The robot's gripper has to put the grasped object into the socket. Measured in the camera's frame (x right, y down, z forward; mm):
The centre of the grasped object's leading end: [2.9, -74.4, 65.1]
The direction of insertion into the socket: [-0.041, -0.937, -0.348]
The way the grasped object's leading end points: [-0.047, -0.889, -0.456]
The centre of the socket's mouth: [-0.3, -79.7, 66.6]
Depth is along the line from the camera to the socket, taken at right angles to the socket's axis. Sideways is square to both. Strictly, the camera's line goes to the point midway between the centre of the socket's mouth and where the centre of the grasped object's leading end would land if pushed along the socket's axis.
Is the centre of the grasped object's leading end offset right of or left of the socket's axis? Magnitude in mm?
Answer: right, 3.1 mm

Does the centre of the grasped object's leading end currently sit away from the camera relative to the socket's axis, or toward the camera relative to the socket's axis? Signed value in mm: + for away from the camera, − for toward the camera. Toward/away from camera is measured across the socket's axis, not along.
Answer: -3.1

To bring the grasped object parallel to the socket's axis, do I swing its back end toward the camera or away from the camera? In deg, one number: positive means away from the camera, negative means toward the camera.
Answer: -7
